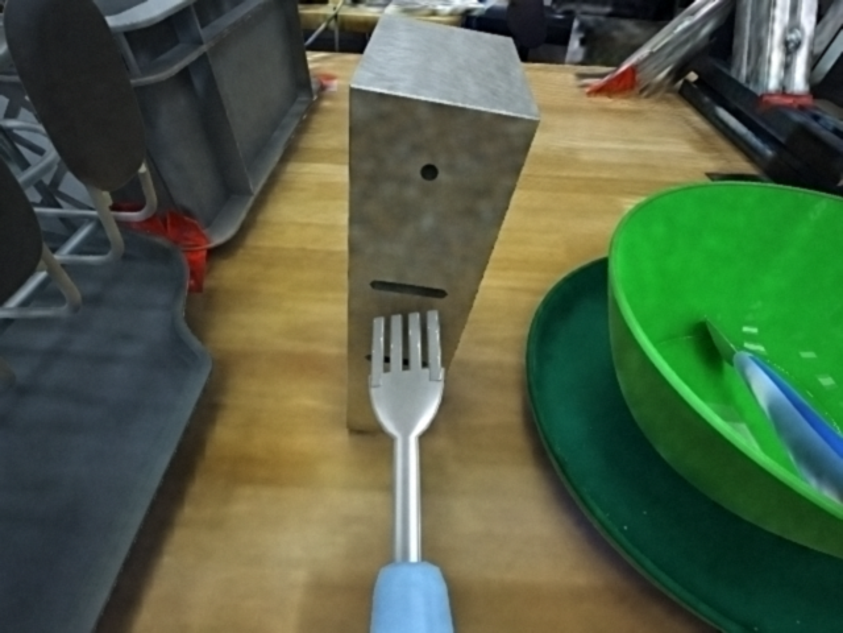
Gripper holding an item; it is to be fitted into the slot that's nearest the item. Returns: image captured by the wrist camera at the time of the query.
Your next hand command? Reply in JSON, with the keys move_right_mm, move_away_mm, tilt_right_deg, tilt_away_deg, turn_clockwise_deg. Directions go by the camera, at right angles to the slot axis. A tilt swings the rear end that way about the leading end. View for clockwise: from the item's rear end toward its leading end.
{"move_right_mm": 0.2, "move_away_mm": -5.4, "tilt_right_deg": -5, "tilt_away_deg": -10, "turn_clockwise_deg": 0}
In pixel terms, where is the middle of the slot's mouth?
(408, 289)
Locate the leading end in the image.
(405, 314)
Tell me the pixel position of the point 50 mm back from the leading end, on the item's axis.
(407, 528)
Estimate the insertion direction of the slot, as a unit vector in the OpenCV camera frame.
[0.05, -0.75, 0.66]
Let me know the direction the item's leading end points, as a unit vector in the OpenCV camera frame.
[-0.03, -0.86, 0.52]
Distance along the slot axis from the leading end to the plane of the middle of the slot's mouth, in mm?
4 mm
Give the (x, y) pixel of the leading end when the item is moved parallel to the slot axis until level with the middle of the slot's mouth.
(406, 303)
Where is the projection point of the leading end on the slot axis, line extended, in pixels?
(407, 300)
